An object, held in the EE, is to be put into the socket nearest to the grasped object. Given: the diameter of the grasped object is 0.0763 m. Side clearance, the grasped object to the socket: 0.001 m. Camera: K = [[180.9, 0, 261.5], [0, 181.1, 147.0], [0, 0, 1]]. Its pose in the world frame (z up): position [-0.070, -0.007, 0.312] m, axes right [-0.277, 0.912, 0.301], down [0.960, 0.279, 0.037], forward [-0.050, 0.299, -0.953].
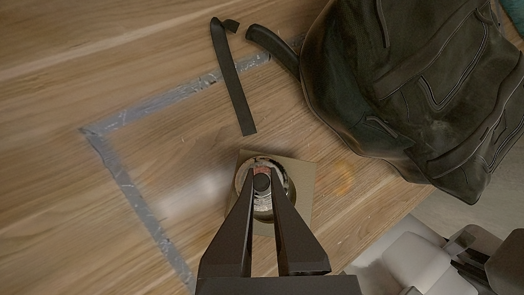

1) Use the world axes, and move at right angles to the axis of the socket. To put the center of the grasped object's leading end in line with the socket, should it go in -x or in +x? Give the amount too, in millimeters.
+x, 12.9 mm
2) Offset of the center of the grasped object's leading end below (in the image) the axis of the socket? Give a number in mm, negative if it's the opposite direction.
-17.1
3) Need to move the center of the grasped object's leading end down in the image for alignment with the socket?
yes
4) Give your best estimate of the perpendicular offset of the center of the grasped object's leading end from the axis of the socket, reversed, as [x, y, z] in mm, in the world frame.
[12.9, 15.6, 6.6]
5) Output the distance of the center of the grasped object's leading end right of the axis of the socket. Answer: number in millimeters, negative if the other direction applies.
-12.7
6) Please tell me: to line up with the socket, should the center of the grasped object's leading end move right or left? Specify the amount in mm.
right, 12.7 mm
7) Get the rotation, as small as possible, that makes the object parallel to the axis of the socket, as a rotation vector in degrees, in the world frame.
[-6, -2, -2]
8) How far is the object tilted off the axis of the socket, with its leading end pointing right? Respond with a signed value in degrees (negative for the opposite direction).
7
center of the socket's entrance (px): [270, 194]
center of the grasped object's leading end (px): [262, 182]
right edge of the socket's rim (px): [296, 194]
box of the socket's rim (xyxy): [242, 167, 296, 223]
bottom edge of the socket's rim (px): [270, 223]
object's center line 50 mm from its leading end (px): [261, 182]
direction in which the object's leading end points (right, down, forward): [0.01, 0.19, 0.98]
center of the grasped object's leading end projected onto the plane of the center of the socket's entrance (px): [261, 182]
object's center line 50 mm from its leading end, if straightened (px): [266, 182]
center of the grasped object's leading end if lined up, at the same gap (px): [271, 195]
